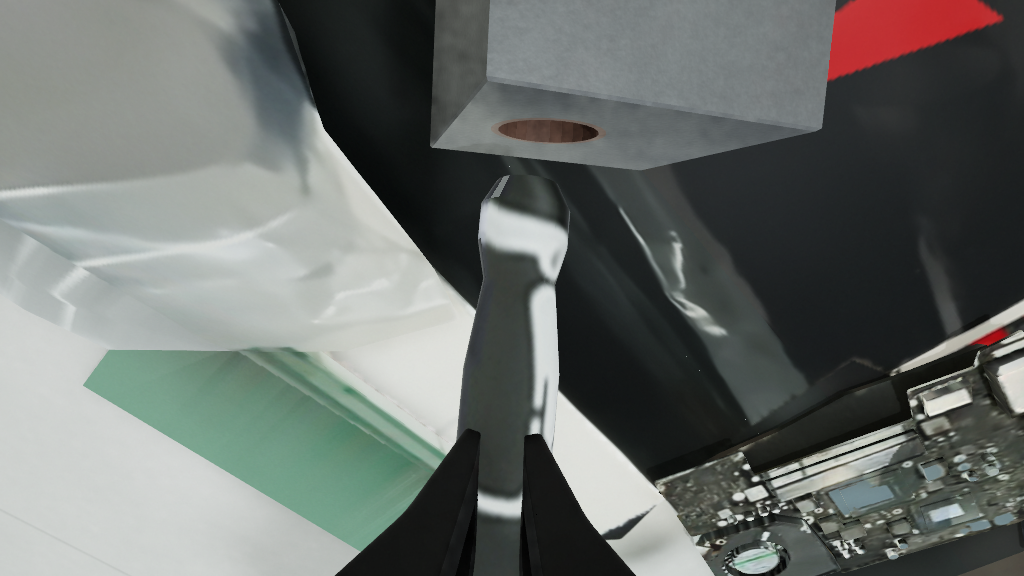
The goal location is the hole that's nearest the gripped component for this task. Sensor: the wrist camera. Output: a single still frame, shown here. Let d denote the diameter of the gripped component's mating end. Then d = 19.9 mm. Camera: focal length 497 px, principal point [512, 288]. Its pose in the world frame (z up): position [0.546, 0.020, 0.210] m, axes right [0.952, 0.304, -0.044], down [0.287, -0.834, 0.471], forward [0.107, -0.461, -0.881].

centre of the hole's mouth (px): [548, 132]
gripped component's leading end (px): [527, 184]
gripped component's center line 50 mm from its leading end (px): [507, 409]
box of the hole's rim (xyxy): [498, 119, 598, 142]
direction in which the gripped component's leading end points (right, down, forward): [0.09, -0.99, 0.09]
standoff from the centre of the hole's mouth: 11.7 mm
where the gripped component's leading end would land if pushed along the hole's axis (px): [530, 131]
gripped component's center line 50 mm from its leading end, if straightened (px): [515, 400]
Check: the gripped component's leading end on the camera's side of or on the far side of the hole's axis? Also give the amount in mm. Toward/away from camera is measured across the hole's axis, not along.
far side, 0.1 mm
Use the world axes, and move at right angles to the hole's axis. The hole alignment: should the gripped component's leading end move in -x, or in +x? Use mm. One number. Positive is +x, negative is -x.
+3.7
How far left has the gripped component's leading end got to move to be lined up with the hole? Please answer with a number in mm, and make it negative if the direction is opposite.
-3.9
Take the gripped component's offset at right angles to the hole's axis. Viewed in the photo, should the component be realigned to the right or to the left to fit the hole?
Right
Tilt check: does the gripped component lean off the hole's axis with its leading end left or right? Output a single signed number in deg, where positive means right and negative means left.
+1.5
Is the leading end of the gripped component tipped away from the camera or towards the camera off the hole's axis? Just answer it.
away
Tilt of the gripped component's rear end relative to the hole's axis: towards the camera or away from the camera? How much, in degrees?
towards, 10.4 degrees
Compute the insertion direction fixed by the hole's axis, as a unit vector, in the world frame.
[-0.24, 0.89, -0.39]
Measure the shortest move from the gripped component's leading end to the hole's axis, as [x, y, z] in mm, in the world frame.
[3.7, 1.1, 0.2]
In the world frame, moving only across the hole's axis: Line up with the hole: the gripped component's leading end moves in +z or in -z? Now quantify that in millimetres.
+z, 0.2 mm
